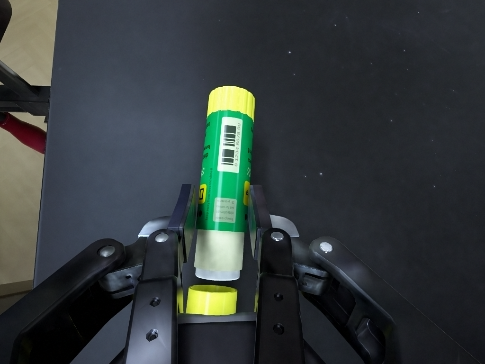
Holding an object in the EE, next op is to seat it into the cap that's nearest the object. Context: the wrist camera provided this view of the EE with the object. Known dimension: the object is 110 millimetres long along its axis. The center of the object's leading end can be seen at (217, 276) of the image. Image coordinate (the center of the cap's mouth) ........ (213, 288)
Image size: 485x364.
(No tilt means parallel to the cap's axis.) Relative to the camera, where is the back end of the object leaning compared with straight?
Toward the camera
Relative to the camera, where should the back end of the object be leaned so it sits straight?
Away from the camera
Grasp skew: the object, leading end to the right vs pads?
no
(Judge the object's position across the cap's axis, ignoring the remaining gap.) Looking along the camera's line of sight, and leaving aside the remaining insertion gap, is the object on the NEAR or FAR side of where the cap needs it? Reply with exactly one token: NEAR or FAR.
NEAR
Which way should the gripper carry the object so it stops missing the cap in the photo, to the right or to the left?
It should carry it to the left.
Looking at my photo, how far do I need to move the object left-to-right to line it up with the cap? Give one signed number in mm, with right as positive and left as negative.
-2 mm
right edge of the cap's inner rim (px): (235, 289)
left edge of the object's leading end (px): (195, 275)
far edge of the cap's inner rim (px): (213, 285)
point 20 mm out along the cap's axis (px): (216, 255)
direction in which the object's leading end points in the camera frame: [-0.07, 0.98, -0.21]
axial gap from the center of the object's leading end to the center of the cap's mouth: 9 mm
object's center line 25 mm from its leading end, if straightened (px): (221, 231)
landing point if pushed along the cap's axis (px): (215, 294)
